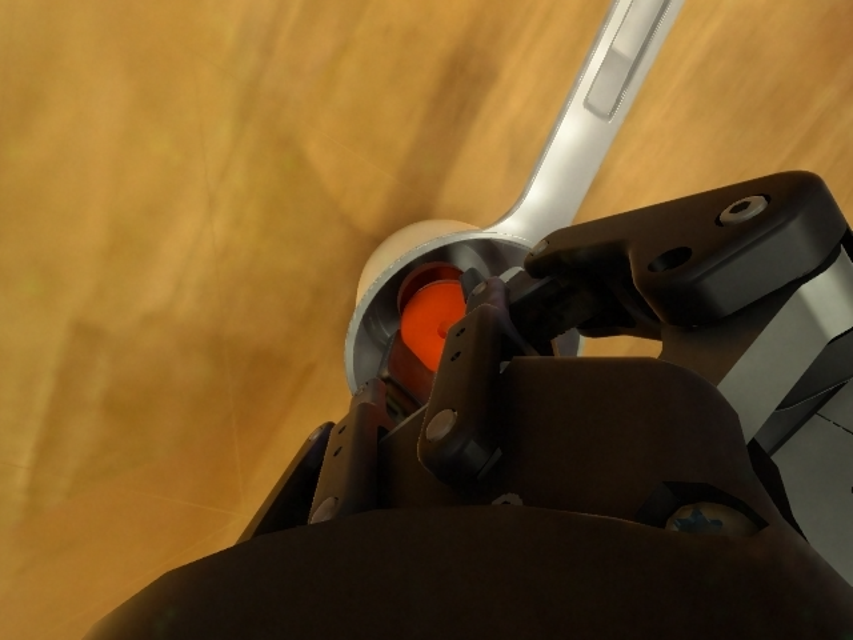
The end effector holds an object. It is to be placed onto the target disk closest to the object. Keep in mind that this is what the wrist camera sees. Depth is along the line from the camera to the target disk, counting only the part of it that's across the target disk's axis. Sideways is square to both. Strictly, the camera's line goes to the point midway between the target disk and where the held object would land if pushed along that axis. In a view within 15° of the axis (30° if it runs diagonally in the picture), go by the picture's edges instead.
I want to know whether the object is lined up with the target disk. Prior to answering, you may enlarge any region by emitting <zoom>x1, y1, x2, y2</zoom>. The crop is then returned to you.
<zoom>320, 250, 480, 410</zoom>
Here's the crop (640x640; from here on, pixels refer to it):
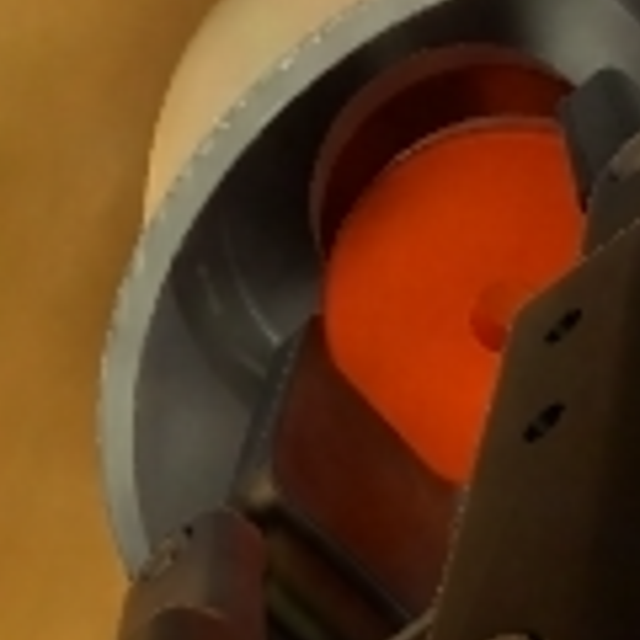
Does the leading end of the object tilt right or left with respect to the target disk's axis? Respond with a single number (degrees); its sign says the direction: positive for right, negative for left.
11
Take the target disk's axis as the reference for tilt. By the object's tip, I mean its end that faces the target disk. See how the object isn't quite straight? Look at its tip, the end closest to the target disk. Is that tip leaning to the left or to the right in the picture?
Right
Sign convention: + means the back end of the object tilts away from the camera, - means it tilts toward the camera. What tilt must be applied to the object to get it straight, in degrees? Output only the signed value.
+19
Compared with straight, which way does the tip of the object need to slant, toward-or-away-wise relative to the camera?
Toward the camera
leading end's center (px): (515, 291)
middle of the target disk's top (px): (481, 223)
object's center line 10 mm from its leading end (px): (507, 317)
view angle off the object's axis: 15 degrees
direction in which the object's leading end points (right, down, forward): [0.13, -0.24, 0.96]
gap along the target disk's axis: 18.2 mm
